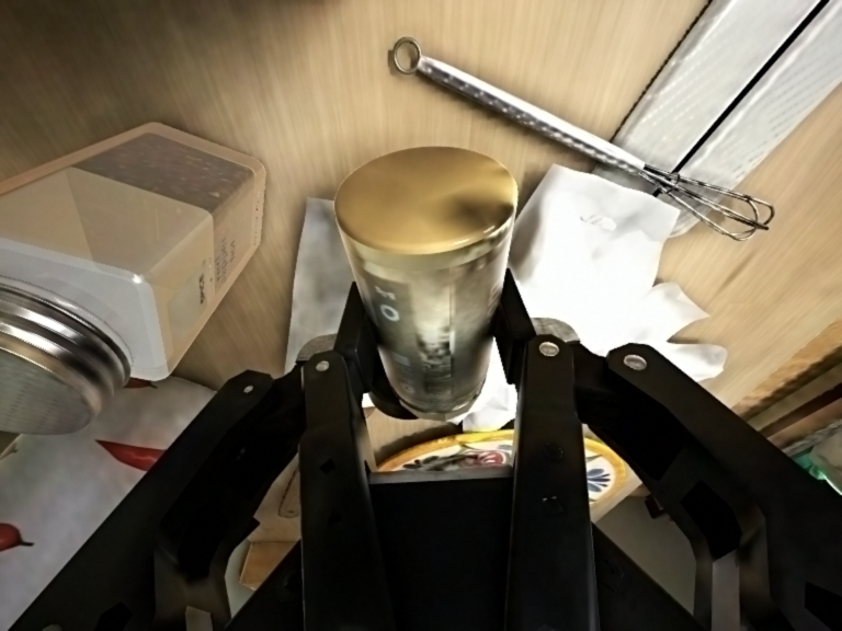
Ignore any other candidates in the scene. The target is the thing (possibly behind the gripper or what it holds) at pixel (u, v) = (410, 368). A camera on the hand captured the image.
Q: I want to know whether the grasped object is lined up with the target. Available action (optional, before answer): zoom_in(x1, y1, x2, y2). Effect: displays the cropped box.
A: zoom_in(200, 60, 680, 540)
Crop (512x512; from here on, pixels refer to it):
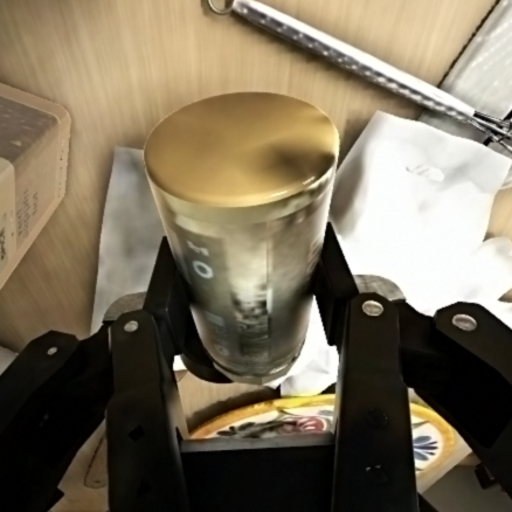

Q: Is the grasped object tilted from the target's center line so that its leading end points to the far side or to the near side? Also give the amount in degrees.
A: 12.8° to the far side

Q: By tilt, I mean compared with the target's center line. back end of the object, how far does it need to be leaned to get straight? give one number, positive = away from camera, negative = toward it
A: +12.8°

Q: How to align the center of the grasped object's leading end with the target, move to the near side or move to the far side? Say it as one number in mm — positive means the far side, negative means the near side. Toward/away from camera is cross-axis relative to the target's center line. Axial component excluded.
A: +17

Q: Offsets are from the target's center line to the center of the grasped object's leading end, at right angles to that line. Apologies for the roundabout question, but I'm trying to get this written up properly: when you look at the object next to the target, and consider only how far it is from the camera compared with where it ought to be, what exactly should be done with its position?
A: Move it farther from the camera

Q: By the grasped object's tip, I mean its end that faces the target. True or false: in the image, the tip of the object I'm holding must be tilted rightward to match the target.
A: False

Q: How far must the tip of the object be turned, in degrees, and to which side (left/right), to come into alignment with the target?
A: 3.8 degrees, left

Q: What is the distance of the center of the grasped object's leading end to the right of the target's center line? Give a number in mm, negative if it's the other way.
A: +15
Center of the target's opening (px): (224, 328)
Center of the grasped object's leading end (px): (254, 338)
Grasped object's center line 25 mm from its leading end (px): (251, 310)
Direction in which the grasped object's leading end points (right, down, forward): [0.08, 0.62, 0.78]
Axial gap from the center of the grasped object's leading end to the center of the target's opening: 11 mm
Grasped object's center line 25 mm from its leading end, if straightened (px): (255, 300)
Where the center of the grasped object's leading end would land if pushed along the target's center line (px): (253, 353)
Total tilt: 13.3°
